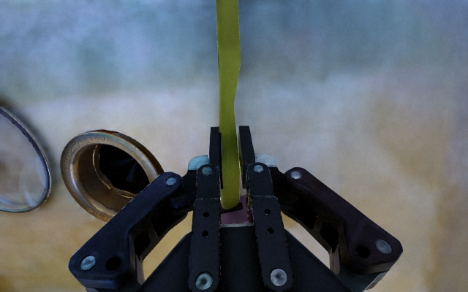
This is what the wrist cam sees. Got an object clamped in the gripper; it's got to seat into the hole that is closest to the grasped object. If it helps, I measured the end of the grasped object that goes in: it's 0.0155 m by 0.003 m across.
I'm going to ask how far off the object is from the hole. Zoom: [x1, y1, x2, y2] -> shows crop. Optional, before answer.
[180, 150, 280, 250]
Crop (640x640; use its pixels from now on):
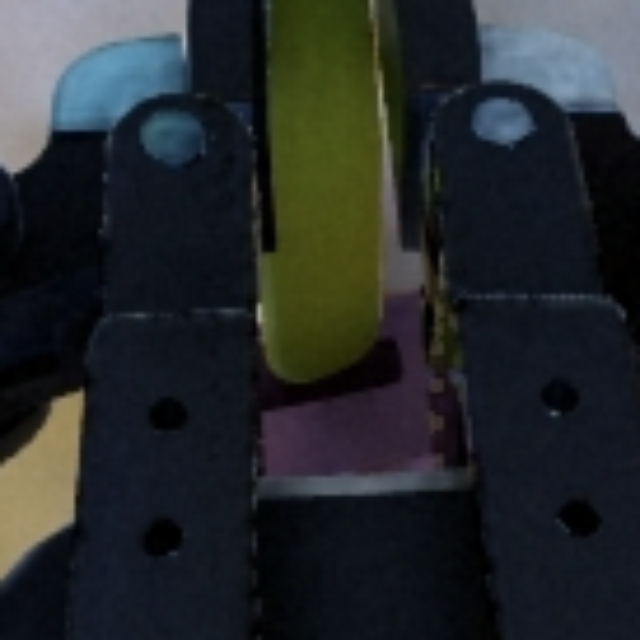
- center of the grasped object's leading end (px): [324, 371]
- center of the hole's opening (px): [323, 374]
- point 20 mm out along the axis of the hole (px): [303, 276]
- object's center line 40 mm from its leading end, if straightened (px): [281, 156]
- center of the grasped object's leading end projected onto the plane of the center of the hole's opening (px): [325, 375]

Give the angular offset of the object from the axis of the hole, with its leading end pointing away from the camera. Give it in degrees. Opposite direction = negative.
-18

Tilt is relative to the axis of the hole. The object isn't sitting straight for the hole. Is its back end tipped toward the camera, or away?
Away

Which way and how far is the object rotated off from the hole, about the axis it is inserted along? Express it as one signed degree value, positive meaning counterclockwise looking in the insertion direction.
+20°

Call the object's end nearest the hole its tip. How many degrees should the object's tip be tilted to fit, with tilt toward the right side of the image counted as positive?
8°
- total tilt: 20°
